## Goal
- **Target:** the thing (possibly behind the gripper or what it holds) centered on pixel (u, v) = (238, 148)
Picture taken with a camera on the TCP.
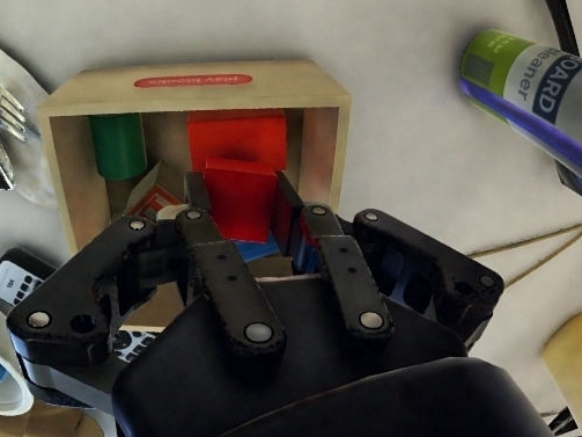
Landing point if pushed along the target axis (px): [233, 179]
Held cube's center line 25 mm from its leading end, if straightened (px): [237, 219]

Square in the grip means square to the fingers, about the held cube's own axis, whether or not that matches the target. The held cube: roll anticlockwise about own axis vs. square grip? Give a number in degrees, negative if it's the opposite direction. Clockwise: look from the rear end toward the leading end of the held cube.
-5.8
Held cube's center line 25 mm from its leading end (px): [236, 204]
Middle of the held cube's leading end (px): [234, 189]
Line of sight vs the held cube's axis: 14.4°
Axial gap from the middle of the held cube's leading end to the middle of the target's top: 10.1 mm

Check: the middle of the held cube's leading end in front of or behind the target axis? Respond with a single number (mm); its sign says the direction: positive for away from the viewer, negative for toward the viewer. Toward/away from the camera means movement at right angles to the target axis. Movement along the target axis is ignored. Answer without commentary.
16.7

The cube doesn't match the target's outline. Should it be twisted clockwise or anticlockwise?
anticlockwise

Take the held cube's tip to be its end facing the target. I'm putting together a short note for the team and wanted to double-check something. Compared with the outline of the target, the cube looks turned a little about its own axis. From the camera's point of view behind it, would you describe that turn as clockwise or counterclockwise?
Clockwise
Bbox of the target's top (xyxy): [186, 115, 286, 178]

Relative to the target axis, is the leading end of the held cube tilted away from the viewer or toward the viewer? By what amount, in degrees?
Away, 16.0°

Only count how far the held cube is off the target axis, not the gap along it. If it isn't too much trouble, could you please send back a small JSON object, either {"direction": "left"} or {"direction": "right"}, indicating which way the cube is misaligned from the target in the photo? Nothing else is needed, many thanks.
{"direction": "left"}
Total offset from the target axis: 17.2 mm
